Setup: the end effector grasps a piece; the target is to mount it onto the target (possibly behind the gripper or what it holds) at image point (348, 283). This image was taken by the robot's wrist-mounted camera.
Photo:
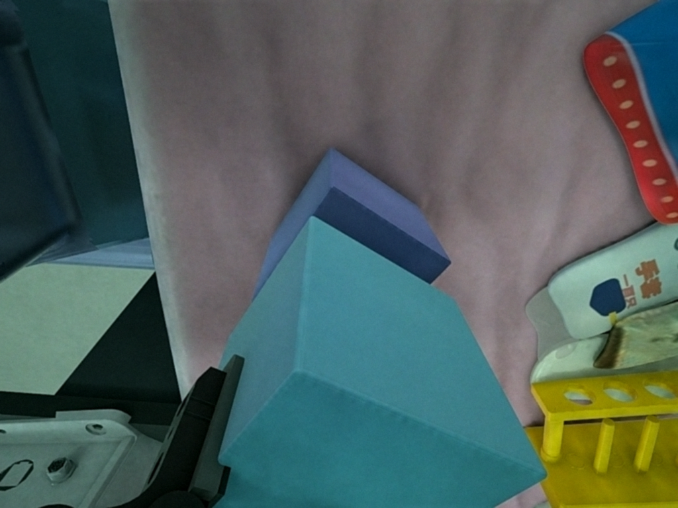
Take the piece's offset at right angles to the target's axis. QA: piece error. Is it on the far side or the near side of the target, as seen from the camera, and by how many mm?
Far side, 4.9 mm

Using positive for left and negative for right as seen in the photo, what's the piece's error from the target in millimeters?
+5.5 mm
